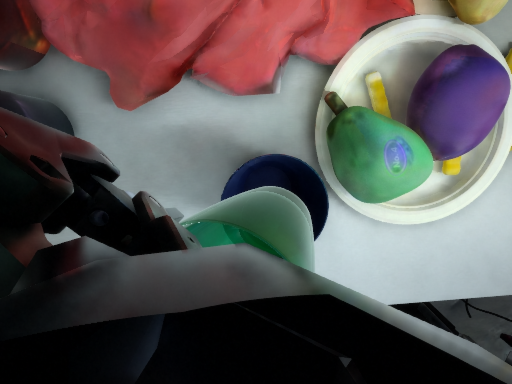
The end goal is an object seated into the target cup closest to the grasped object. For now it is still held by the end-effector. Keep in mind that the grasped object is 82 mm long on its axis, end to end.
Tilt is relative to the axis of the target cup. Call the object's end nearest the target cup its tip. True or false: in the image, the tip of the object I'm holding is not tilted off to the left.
True
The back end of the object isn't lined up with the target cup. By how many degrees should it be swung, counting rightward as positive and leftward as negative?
+22°
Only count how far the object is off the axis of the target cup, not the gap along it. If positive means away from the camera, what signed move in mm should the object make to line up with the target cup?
-3.4 mm
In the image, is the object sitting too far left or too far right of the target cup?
Left
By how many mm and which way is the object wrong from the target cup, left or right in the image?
3.5 mm left
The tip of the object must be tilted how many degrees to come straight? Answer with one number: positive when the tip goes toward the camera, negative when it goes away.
-4°
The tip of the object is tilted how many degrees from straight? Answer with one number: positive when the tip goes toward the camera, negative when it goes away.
+4°
